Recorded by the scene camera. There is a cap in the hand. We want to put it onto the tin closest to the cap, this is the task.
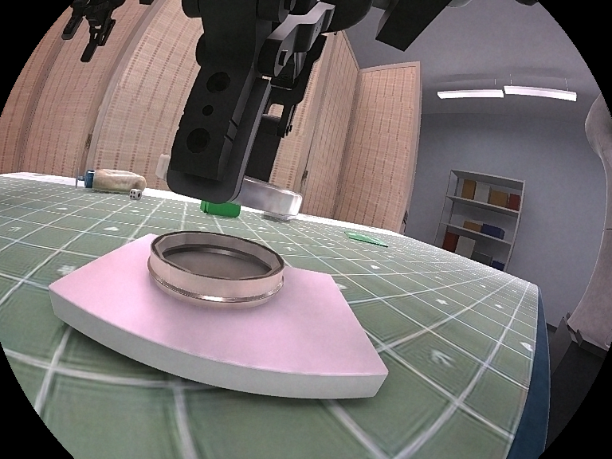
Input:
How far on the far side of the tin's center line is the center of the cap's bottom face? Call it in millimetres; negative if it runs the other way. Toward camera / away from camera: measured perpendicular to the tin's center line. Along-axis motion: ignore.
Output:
0.5
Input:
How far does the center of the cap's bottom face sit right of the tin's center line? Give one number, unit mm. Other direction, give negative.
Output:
-0.4
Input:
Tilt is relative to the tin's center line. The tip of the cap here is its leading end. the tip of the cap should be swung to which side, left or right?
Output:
right
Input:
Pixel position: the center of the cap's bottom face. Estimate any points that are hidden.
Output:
(227,191)
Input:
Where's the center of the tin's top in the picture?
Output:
(218,249)
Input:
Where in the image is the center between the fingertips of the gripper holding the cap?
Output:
(232,192)
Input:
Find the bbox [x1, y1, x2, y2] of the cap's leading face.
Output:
[155, 172, 297, 216]
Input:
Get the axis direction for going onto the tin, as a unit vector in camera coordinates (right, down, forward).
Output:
[-0.23, 0.96, 0.15]
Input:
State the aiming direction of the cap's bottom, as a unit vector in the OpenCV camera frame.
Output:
[-0.32, 0.94, 0.14]
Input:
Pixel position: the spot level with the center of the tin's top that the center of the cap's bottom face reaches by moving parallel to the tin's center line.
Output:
(217,249)
